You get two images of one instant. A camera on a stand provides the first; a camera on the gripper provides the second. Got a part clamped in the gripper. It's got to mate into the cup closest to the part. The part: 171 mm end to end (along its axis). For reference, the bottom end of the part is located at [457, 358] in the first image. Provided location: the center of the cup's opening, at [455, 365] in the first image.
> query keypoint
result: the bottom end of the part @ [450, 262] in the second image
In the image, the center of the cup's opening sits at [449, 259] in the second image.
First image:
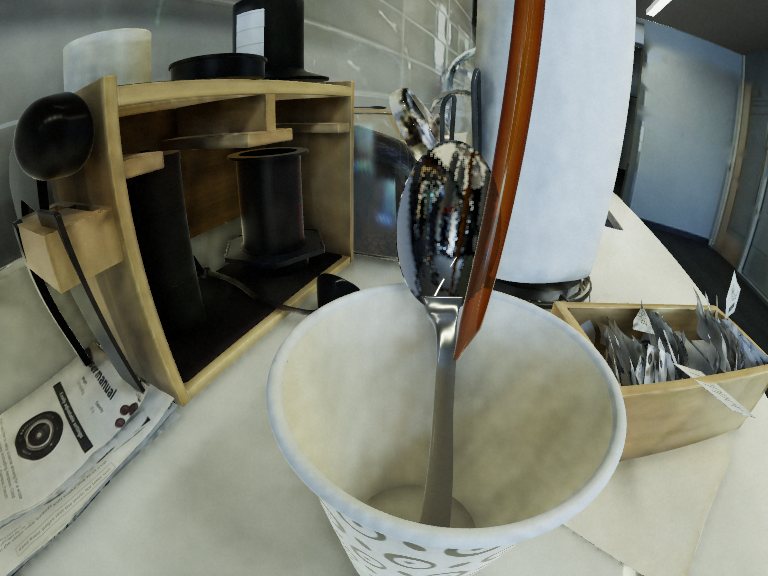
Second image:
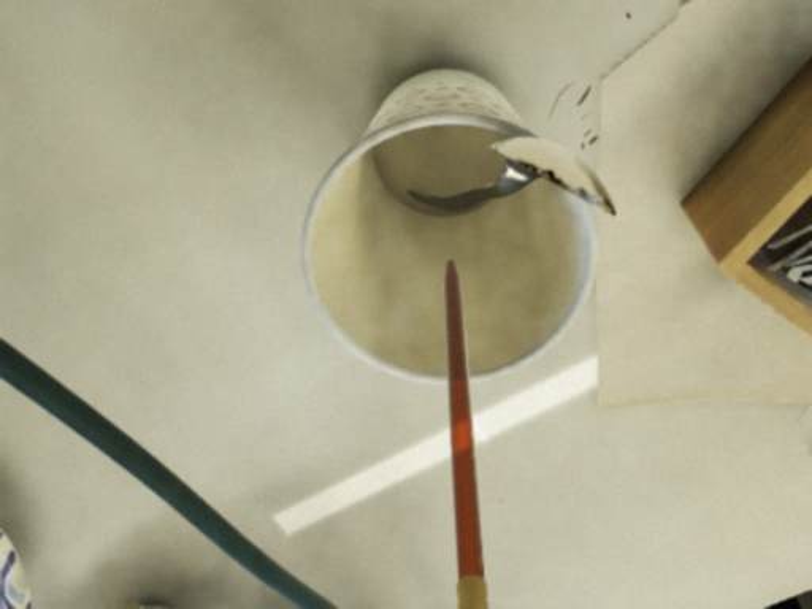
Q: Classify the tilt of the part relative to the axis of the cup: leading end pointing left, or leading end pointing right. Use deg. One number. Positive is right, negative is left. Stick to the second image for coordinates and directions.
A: -1
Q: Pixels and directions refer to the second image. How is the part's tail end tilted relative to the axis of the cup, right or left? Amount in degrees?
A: Right, 1°
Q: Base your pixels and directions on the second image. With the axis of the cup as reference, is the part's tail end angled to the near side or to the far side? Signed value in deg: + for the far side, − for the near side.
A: 4
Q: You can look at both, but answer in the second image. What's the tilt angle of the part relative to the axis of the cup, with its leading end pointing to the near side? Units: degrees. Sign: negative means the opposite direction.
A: 4
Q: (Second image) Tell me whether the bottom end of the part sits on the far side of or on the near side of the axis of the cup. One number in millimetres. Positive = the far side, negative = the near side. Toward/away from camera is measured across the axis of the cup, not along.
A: -0.1
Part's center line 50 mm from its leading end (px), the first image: [506, 140]
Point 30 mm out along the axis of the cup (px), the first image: [476, 248]
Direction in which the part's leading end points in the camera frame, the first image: [-0.08, 0.85, 0.51]
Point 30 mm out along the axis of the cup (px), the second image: [451, 306]
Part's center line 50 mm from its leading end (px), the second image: [456, 357]
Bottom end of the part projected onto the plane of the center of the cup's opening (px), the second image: [450, 259]
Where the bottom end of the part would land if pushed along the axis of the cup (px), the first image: [456, 364]
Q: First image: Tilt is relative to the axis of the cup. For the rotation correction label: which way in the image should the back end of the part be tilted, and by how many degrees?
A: Left, 3°
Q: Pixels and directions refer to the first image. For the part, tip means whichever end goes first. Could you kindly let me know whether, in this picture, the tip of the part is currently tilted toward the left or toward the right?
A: The tip is tilted toward the left.
